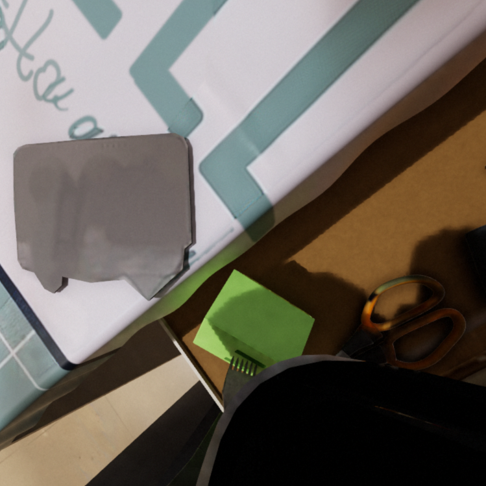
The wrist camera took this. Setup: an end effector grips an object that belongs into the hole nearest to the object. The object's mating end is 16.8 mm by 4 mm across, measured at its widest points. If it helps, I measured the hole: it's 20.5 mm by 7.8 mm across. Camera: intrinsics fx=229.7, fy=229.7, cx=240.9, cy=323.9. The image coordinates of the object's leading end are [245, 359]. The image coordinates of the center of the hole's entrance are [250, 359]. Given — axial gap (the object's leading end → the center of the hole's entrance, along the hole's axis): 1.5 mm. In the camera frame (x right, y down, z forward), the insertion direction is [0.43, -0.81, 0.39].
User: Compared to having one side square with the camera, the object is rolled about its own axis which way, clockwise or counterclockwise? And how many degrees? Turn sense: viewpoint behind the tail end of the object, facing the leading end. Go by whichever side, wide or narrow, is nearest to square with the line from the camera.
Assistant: Clockwise, 9°
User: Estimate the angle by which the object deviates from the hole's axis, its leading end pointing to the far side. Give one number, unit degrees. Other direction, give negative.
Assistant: -3
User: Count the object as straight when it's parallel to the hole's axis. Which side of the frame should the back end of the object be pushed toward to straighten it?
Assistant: Left
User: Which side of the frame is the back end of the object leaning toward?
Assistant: Right
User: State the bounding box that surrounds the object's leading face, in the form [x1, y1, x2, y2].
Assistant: [232, 355, 257, 363]
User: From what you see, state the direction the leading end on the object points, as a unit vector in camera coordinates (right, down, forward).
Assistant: [0.25, -0.90, 0.36]
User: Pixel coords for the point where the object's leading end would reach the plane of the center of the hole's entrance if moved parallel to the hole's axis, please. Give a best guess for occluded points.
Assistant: [246, 357]
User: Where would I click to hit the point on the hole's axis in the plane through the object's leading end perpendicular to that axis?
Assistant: [249, 361]
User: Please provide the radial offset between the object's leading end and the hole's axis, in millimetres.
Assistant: 2.7 mm
